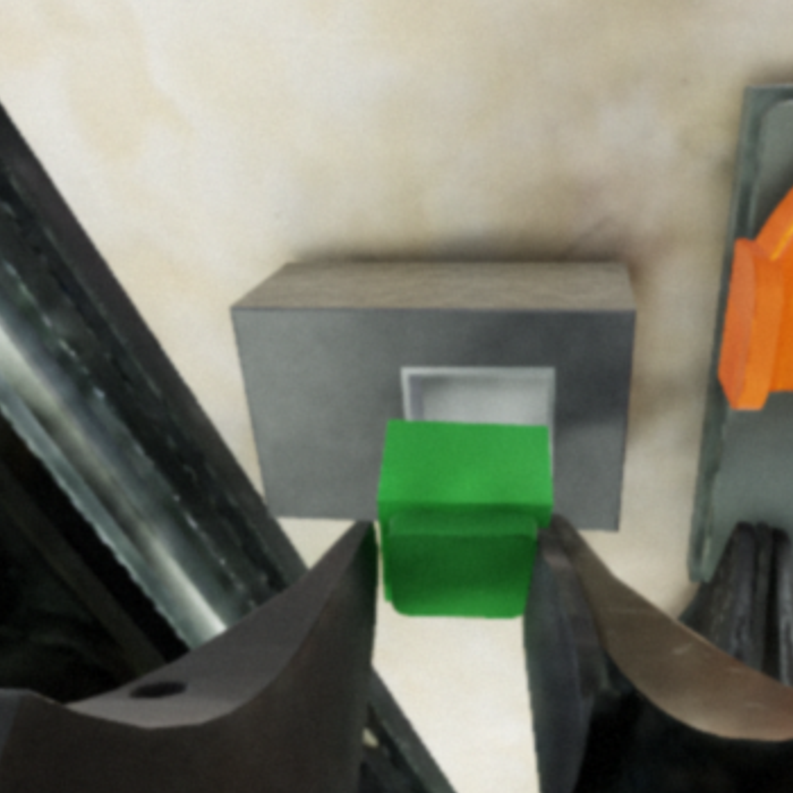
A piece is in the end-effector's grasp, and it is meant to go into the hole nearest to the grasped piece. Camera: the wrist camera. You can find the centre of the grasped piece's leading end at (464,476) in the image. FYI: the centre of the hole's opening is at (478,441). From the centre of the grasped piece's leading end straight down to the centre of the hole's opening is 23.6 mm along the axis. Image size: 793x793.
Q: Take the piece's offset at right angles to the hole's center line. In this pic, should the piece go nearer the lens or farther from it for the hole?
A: Farther
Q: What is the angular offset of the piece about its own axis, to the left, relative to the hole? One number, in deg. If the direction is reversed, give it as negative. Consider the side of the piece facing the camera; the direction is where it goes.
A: -6
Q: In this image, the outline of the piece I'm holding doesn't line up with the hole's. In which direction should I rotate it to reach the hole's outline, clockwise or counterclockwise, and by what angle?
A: Counterclockwise, 6°.
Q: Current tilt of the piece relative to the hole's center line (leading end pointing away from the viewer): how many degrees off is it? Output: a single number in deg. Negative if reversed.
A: -17
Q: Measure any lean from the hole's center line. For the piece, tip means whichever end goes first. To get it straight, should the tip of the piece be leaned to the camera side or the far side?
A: Lean it 17° to the far side.
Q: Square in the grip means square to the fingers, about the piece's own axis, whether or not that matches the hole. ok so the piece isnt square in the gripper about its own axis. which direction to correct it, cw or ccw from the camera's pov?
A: ccw
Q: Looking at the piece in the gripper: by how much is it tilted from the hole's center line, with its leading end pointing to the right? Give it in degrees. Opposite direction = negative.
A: -10
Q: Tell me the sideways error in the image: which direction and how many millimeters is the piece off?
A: Left, 1.1 mm
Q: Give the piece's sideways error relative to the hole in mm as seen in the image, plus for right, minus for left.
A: -1.1 mm
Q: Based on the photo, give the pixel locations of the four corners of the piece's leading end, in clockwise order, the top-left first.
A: (387,416), (548,422), (530,528), (392,524)
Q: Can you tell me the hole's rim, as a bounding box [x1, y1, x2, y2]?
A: [407, 372, 547, 505]
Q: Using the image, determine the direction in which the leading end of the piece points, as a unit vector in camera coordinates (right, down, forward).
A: [0.01, -0.75, 0.66]
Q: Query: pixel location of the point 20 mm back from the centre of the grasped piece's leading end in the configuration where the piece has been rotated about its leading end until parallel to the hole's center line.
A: (450,532)
